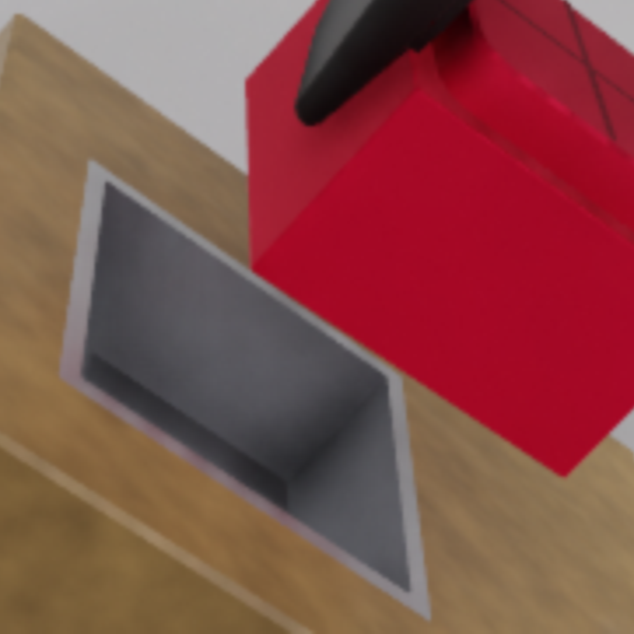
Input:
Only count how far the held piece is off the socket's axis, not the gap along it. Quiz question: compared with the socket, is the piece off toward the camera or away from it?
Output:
Away from it
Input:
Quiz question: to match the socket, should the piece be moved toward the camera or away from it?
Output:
Toward it
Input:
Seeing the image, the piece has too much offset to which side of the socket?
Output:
The right
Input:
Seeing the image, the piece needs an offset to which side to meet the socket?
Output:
The left
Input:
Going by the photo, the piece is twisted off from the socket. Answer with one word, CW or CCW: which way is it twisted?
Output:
CCW
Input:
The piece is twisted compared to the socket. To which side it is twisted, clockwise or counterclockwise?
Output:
Counterclockwise
